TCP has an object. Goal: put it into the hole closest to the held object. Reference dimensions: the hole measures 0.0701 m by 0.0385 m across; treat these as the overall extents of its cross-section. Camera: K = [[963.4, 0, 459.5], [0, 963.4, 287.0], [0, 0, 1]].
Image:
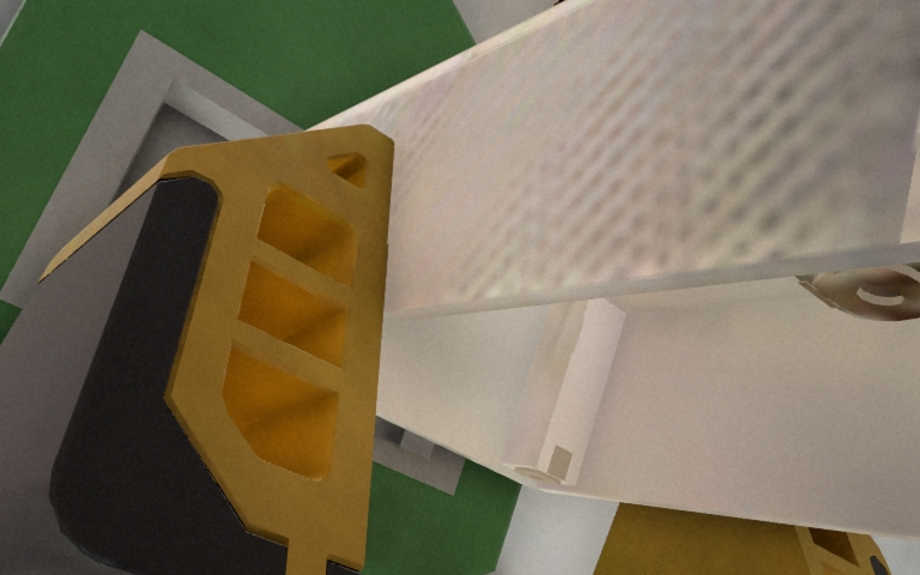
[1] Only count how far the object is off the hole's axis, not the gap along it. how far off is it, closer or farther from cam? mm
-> farther, 14.9 mm
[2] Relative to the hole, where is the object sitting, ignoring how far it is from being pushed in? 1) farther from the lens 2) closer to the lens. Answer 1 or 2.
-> 1
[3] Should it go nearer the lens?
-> Yes
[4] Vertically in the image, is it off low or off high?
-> Low
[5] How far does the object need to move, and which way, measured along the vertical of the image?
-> 9.1 mm toward the top
